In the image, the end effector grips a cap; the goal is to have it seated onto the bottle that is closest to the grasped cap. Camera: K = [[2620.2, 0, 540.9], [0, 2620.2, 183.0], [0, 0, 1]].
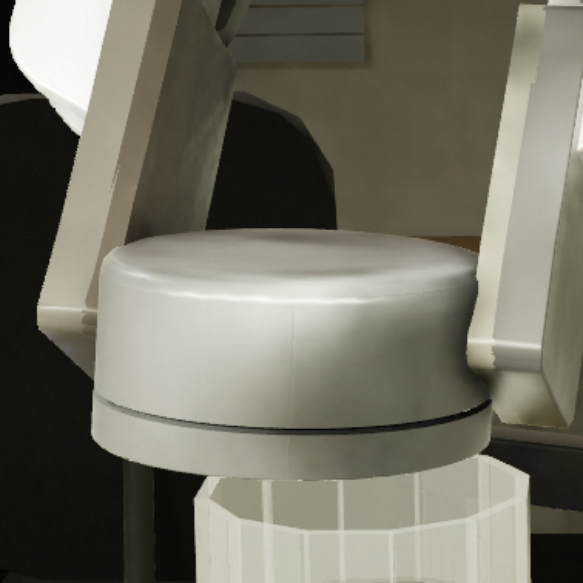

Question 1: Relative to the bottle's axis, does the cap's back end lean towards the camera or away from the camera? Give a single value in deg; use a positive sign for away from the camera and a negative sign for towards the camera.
1
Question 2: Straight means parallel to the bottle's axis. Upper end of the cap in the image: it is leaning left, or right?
right
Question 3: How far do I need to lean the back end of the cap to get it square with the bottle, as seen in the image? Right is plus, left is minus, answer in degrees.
-4°
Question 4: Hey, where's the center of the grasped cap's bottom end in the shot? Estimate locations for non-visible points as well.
(292, 438)
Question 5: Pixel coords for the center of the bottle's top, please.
(363, 485)
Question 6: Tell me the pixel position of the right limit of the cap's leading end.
(490, 446)
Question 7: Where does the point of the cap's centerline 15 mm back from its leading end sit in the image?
(299, 286)
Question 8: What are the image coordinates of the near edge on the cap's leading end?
(291, 487)
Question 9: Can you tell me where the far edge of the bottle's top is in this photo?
(360, 444)
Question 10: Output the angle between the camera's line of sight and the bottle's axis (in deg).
75 degrees
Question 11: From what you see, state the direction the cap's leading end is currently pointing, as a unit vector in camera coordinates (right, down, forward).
[-0.06, 0.99, 0.13]
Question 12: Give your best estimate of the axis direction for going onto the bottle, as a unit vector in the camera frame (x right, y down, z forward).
[0.02, 0.99, 0.15]
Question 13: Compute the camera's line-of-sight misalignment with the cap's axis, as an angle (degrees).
77 degrees
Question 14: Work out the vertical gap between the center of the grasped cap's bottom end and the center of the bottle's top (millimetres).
4.9 mm
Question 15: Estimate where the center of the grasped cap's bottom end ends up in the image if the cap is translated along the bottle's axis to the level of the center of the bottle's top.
(294, 488)
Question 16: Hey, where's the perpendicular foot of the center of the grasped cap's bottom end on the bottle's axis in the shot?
(362, 436)
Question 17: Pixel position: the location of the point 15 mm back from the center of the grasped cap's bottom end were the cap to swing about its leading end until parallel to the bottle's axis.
(287, 286)
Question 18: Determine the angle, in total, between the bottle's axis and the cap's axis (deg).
4 degrees
